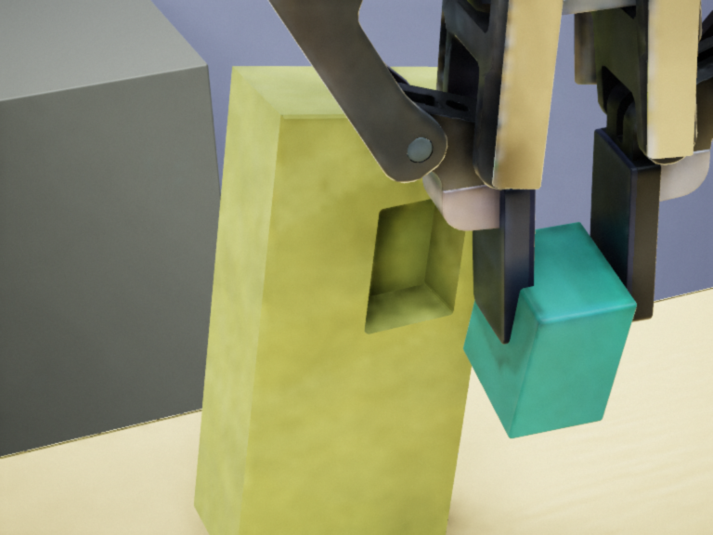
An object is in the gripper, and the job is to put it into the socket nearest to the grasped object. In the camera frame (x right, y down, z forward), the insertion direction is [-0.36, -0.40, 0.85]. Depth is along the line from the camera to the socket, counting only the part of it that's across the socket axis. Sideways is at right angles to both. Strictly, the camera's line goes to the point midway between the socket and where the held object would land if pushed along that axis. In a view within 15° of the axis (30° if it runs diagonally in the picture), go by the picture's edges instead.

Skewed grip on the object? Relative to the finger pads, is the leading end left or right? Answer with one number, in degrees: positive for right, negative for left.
-1
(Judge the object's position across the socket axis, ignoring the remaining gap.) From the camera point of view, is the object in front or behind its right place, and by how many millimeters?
Behind, 4 mm
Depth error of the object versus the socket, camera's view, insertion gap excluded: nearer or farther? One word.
farther
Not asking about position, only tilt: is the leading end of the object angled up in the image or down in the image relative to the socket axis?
up
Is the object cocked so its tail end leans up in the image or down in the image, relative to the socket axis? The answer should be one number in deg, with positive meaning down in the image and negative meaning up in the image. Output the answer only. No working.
10
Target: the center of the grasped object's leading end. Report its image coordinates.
(520, 285)
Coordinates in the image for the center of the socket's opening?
(417, 263)
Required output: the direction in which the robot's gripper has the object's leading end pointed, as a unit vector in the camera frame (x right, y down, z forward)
[-0.27, -0.55, 0.79]
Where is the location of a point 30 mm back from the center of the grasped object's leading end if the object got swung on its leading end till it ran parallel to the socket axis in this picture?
(582, 342)
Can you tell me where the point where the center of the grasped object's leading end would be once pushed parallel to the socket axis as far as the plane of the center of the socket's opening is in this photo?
(466, 235)
